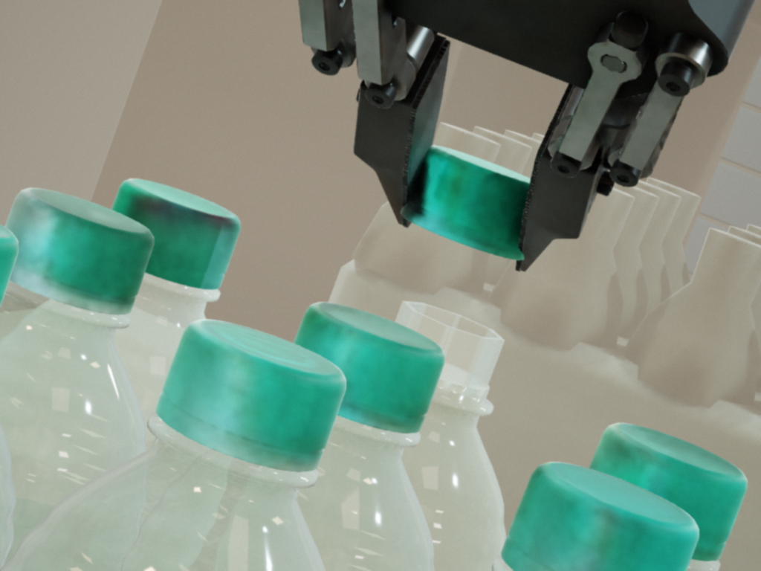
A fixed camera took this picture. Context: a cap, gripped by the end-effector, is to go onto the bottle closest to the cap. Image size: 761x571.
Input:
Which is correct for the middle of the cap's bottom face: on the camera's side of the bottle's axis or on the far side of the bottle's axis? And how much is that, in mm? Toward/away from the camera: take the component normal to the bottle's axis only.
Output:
Camera's side, 2.3 mm
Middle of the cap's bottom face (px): (461, 237)
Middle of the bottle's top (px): (453, 320)
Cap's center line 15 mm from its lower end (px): (484, 176)
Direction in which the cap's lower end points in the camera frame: [-0.34, 0.93, 0.13]
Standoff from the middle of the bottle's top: 19.1 mm
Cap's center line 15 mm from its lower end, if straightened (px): (484, 176)
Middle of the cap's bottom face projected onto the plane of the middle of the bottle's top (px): (432, 314)
